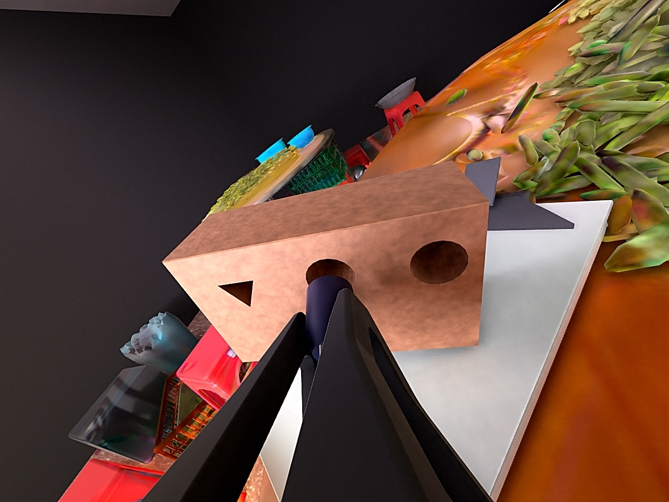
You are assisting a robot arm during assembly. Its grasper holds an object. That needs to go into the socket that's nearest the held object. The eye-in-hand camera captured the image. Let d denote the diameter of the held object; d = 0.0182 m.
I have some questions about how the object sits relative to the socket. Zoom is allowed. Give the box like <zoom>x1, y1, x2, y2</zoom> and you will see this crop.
<zoom>280, 230, 390, 340</zoom>
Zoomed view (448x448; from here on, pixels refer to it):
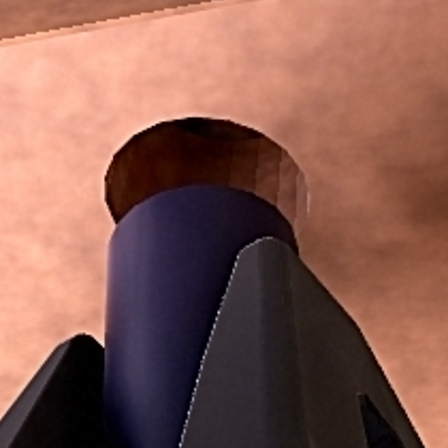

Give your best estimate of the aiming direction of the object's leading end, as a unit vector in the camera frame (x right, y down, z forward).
[-0.06, -0.59, 0.81]

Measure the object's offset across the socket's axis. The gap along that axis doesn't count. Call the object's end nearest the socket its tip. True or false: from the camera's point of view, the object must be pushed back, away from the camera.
False

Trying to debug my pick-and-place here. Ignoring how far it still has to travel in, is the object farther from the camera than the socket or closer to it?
Farther

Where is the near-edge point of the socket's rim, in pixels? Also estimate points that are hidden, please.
(218, 118)

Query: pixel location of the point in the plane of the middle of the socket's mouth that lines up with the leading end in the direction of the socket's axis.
(207, 222)

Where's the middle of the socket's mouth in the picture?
(206, 199)

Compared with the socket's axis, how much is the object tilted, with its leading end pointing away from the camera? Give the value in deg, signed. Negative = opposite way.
1

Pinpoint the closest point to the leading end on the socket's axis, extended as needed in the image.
(201, 232)

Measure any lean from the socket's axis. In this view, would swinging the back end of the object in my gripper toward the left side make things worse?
No

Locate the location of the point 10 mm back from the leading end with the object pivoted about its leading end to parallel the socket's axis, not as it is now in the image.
(190, 337)

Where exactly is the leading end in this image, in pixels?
(202, 256)

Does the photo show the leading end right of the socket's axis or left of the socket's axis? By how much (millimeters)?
0.5 mm right

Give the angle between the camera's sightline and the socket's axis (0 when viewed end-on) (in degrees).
42
